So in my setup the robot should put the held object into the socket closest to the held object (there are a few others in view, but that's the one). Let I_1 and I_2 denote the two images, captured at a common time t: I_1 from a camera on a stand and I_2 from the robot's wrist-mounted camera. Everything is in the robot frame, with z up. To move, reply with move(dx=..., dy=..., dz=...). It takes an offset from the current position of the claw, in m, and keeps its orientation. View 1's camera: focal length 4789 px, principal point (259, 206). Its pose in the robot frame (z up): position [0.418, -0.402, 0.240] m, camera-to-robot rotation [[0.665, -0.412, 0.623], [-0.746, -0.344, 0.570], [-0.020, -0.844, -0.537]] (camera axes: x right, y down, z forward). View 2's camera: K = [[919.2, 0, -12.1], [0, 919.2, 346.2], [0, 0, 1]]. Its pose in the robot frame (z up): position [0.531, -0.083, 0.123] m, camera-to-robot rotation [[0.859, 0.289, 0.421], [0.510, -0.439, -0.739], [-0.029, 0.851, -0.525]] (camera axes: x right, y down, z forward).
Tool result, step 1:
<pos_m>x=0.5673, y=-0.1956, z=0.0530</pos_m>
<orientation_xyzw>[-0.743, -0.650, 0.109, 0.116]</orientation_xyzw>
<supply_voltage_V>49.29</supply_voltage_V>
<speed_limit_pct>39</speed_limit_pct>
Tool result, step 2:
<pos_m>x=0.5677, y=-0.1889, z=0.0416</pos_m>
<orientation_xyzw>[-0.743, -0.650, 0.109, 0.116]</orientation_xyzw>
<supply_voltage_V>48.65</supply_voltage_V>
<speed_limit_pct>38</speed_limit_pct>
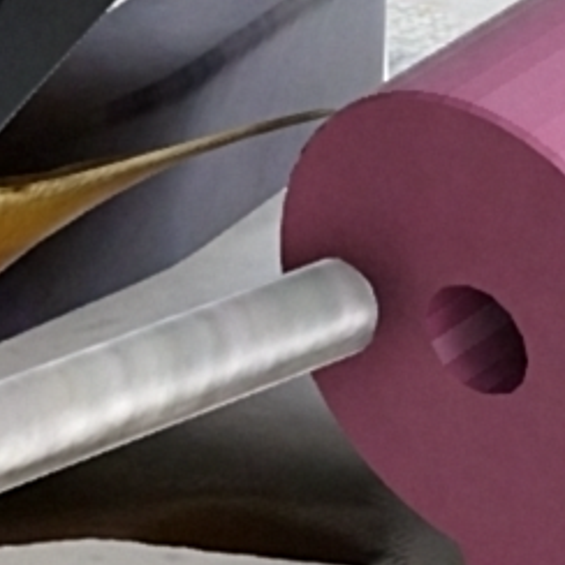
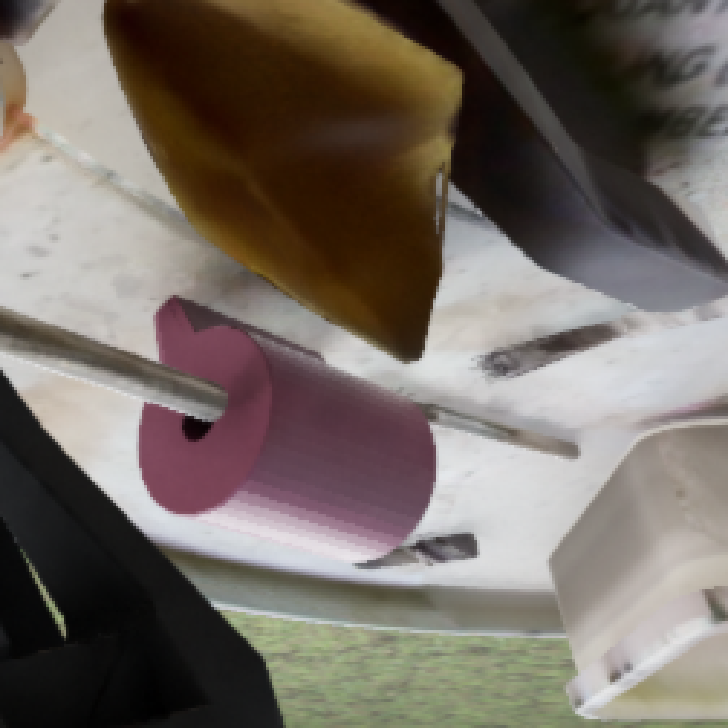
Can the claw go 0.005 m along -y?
move(dx=0.0000, dy=-0.0050, dz=0.0000)
